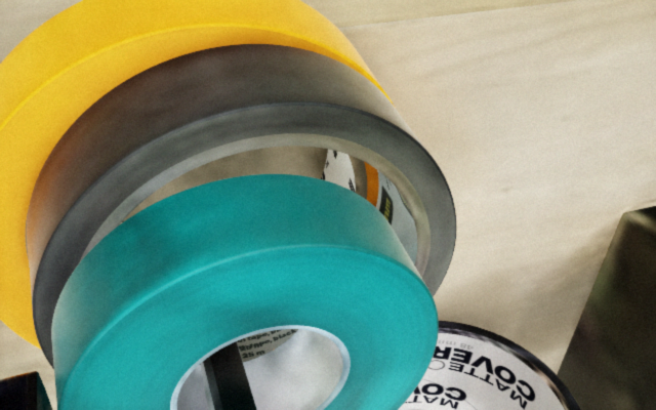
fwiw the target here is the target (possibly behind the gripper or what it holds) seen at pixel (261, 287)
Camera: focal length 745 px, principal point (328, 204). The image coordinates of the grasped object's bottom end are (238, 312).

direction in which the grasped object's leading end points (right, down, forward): [-0.33, -0.63, 0.71]
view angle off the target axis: 48.5°
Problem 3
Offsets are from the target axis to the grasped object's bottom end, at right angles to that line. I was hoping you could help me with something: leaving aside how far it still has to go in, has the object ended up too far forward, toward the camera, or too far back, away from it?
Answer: forward
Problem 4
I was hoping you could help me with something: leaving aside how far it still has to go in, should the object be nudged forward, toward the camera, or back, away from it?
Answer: back
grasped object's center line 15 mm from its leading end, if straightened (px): (257, 369)
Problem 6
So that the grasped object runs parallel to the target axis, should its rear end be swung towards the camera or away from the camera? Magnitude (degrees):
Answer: towards, 0.1°
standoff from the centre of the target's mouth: 7.8 mm
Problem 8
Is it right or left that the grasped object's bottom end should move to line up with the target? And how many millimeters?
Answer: right, 6.4 mm
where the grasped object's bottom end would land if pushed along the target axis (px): (229, 286)
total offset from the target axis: 7.5 mm
